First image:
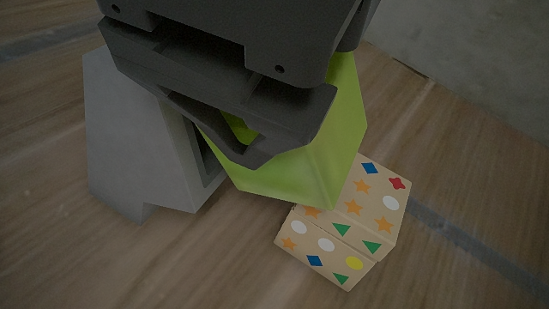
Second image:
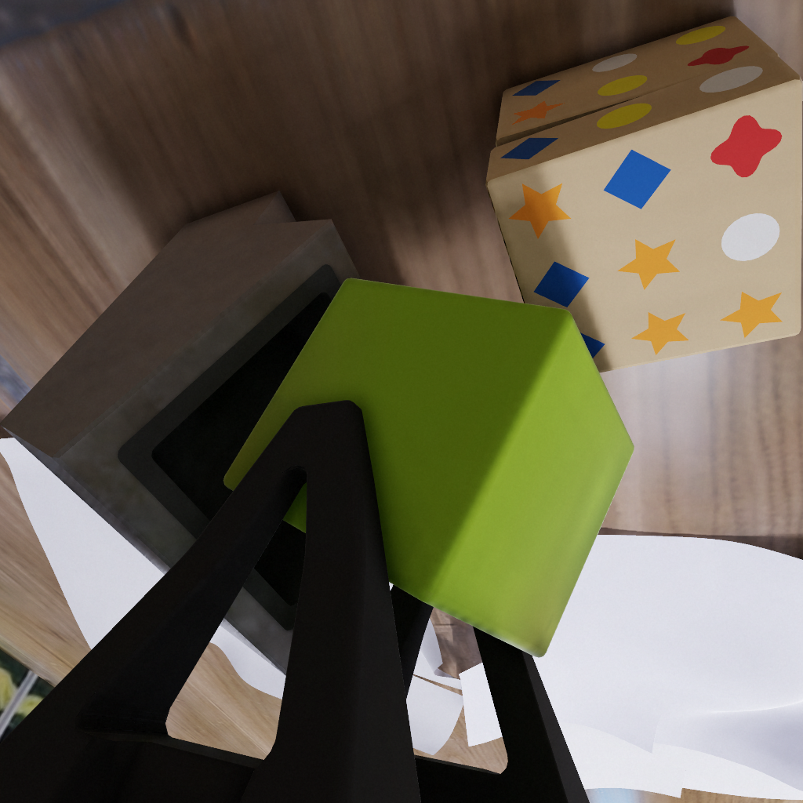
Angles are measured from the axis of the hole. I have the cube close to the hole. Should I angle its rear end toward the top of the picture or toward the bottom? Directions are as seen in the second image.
Top

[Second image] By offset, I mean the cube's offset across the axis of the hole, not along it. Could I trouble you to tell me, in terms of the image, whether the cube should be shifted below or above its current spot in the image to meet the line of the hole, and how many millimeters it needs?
Below, 9 mm

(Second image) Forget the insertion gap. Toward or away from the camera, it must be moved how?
Toward the camera

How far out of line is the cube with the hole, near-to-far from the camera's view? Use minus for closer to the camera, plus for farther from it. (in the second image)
+5 mm

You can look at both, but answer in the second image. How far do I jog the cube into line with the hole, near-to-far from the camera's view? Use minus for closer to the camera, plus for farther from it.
-5 mm

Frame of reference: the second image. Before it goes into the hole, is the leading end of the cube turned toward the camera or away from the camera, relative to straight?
toward

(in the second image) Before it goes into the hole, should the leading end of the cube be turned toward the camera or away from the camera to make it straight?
away

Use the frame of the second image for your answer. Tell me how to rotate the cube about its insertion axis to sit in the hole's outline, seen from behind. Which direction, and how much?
Clockwise, 17.6 degrees

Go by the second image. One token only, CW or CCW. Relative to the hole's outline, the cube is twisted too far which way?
CCW

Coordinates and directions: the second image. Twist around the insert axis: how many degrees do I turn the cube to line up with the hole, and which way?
17.6°, clockwise
